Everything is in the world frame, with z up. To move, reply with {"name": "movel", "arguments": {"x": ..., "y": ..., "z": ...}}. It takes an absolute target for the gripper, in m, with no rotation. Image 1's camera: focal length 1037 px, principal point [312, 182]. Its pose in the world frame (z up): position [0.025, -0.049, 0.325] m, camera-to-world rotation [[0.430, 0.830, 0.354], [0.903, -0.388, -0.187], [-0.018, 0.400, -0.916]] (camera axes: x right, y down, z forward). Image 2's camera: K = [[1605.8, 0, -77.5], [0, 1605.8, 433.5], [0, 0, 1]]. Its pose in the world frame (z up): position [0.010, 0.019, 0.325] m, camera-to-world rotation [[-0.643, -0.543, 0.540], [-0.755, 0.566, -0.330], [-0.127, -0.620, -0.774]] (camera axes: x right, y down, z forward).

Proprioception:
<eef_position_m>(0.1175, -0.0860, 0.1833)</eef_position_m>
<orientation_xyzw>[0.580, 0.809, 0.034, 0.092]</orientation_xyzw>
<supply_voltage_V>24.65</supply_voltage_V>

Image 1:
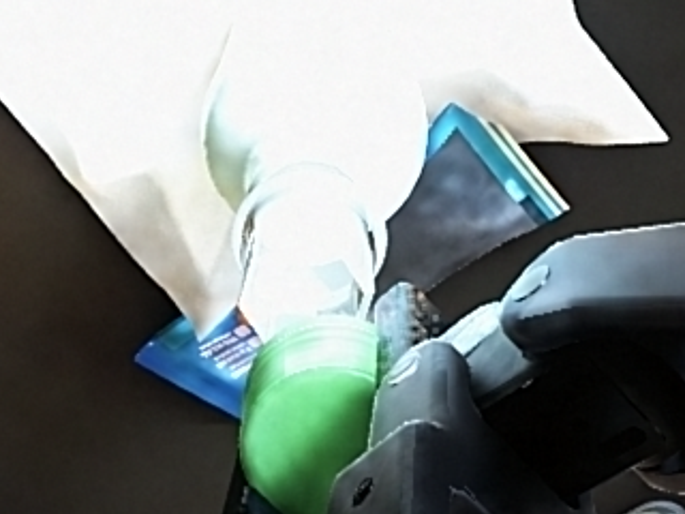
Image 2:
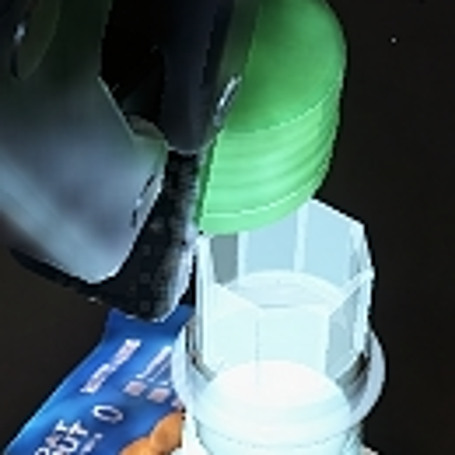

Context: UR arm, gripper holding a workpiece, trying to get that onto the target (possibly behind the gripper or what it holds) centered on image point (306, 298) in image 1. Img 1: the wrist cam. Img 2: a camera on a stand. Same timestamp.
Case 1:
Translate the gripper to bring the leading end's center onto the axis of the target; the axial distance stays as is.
{"name": "movel", "arguments": {"x": 0.1058, "y": -0.0848, "z": 0.1833}}
